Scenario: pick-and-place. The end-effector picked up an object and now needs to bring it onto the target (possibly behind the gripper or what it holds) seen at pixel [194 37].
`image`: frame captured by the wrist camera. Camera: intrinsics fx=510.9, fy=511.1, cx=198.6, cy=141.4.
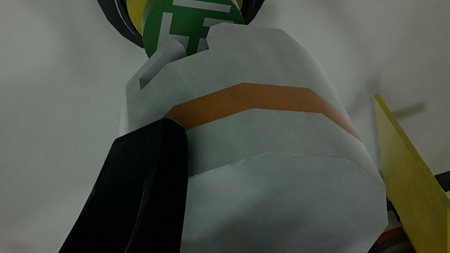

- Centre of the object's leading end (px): (223, 112)
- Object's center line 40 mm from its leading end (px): (252, 217)
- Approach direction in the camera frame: [-0.13, -0.66, 0.74]
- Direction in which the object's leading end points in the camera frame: [-0.15, -0.70, 0.70]
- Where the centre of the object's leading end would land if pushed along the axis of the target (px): (212, 71)
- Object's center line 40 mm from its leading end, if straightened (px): (250, 212)
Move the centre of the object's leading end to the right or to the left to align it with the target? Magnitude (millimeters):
Left, 2.9 mm
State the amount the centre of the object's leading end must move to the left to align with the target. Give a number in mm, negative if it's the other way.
2.9
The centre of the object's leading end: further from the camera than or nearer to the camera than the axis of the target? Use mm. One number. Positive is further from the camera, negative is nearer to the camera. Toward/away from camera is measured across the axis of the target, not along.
14.6
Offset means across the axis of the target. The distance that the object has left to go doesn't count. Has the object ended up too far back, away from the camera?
Yes
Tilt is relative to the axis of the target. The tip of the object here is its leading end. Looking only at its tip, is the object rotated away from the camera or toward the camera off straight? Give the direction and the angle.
Toward the camera, 3°
